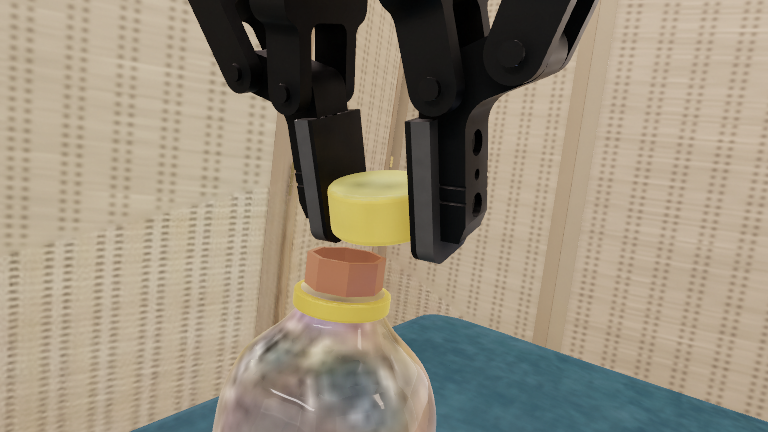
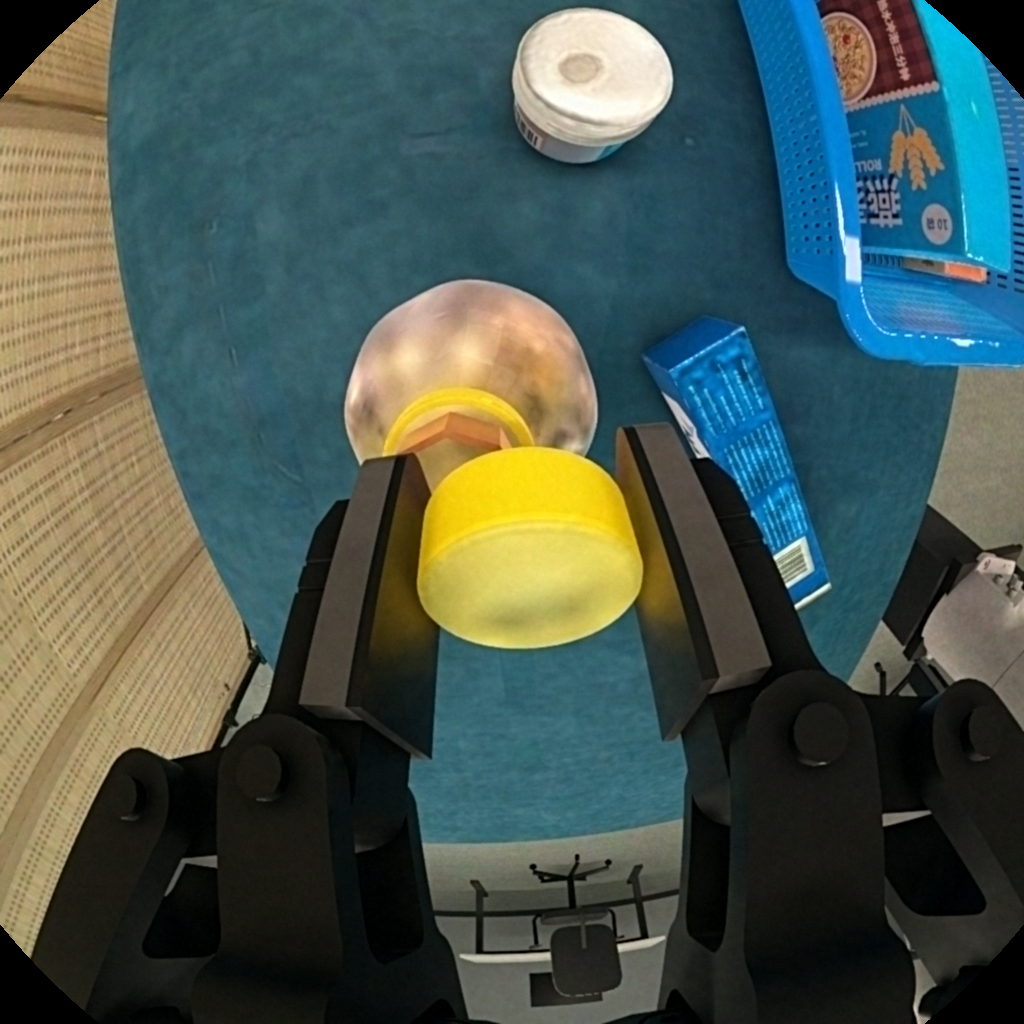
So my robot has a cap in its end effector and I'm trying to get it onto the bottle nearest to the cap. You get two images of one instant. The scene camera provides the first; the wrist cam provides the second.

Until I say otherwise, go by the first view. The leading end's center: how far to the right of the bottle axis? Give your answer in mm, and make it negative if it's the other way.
9.3
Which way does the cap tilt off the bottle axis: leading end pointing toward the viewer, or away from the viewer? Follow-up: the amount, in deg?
Away, 13°
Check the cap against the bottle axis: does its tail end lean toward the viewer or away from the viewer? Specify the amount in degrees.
Toward, 13°
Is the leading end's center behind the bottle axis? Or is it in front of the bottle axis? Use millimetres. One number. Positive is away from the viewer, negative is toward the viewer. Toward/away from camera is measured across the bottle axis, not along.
-6.8
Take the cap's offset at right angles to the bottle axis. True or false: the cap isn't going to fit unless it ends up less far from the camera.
False
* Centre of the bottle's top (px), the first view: (347, 254)
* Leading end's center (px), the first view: (382, 227)
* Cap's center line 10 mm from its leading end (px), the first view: (380, 194)
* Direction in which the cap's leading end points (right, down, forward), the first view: [0.05, 0.94, 0.34]
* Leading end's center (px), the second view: (525, 521)
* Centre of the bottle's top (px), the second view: (453, 497)
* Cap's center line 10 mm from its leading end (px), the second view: (530, 577)
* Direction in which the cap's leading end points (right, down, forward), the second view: [-0.05, -0.72, 0.69]
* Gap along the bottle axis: 10.6 mm
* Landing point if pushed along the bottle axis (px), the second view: (521, 489)
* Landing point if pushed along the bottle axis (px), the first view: (377, 263)
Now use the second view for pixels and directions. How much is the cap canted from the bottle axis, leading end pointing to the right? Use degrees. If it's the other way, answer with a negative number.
-2
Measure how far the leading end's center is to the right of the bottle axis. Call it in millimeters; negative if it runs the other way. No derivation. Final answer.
11.4
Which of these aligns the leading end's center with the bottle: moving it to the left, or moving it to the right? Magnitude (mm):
Left, 11.4 mm
